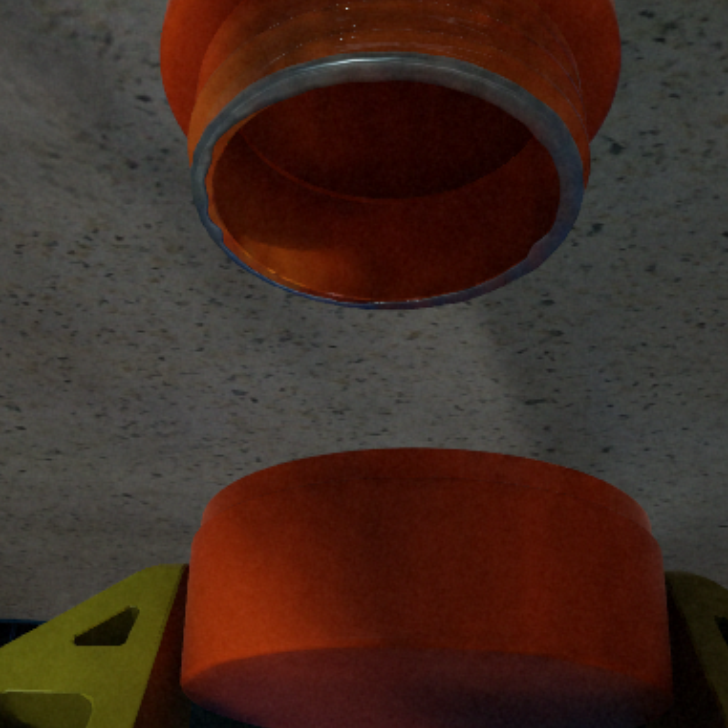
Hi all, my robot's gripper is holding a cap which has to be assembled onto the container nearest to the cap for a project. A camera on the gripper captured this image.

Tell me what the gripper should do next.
Tilt the cap's tail end 2° closer to the camera, pivoting on its leading end. Move the cap 4 mm left and 28 mm closer to the camera. Then guide it straight on.
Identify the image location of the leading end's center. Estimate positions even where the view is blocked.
x=423, y=536
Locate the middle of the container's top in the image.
x=385, y=205
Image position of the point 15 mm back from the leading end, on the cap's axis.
x=422, y=674
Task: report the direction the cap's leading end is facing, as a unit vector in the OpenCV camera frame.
[0.04, -0.85, 0.53]
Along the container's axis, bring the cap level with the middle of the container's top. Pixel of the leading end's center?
x=422, y=343
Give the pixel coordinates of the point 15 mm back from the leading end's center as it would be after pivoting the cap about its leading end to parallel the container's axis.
x=423, y=672
